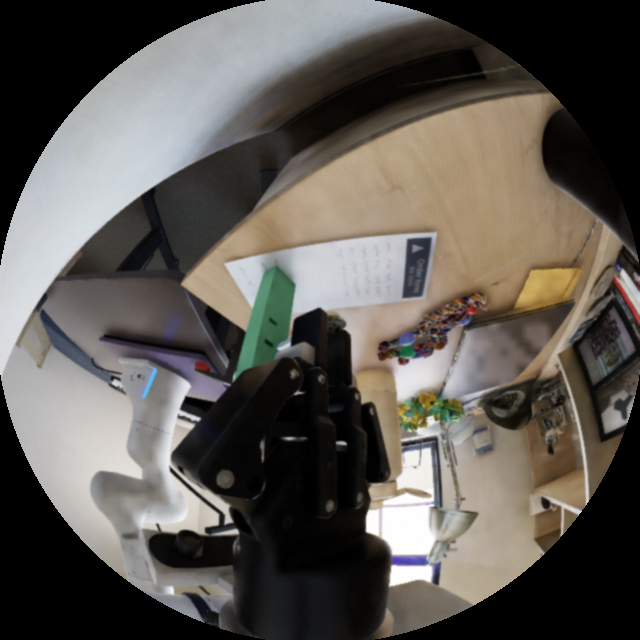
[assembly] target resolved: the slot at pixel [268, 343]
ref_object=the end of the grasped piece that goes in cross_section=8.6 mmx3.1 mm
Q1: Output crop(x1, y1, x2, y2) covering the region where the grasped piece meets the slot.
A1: crop(220, 300, 320, 400)
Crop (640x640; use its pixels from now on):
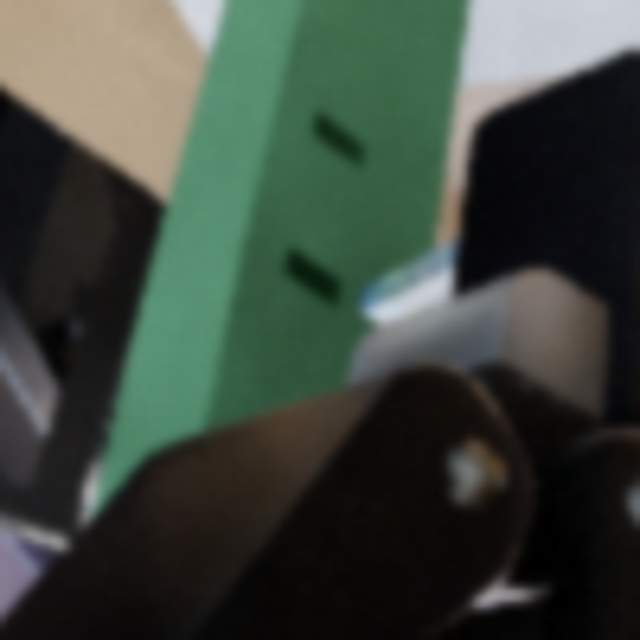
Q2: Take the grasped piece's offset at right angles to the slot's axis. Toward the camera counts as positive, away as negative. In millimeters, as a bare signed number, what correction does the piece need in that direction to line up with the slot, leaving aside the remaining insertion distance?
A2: -5.1
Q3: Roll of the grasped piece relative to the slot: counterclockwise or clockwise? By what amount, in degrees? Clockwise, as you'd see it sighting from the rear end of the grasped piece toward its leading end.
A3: Hard to tell from this view: probably between 1.0 degrees clockwise and 32.0 degrees counterclockwise. I'd look again from closer, or from another side.
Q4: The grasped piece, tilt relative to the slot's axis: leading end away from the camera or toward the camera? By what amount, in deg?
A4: Hard to tell from this view: probably between 16.0 degrees toward and 13.0 degrees away. A closer look or another angle would help.
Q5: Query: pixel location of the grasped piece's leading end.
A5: (386, 311)
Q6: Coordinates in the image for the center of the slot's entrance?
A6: (313, 277)
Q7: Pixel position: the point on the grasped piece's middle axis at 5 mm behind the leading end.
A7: (417, 295)
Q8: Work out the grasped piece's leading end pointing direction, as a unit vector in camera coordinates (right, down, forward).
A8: [-0.80, 0.42, 0.43]
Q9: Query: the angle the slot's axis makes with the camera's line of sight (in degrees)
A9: 48.8 degrees
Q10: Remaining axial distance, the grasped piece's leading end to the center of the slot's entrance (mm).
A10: 13.3 mm
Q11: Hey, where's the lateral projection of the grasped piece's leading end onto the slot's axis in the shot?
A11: (392, 247)
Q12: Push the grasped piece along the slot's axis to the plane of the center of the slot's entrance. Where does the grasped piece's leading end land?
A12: (305, 338)
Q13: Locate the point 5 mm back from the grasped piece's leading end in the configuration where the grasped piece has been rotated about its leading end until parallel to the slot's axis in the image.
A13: (418, 300)
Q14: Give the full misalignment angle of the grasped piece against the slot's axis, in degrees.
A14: 6.5 degrees
